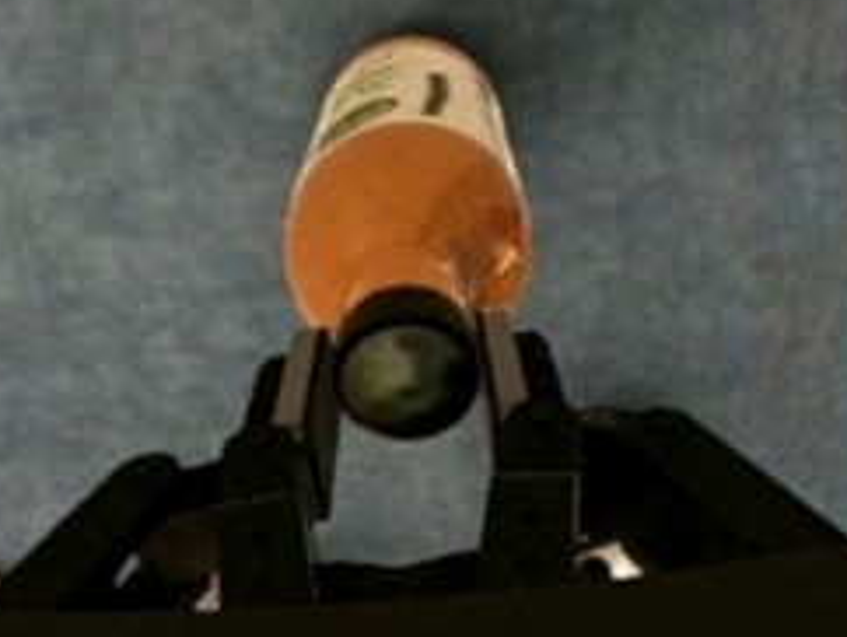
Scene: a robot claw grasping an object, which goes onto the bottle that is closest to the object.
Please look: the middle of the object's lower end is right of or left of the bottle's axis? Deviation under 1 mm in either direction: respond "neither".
neither
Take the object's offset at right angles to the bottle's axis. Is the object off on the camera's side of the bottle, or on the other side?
the camera's side
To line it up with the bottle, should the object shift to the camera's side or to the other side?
the other side
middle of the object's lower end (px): (405, 346)
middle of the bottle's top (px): (404, 335)
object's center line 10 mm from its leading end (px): (405, 371)
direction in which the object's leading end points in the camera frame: [0.03, -0.43, 0.90]
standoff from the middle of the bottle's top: 8.1 mm
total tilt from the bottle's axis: 1°
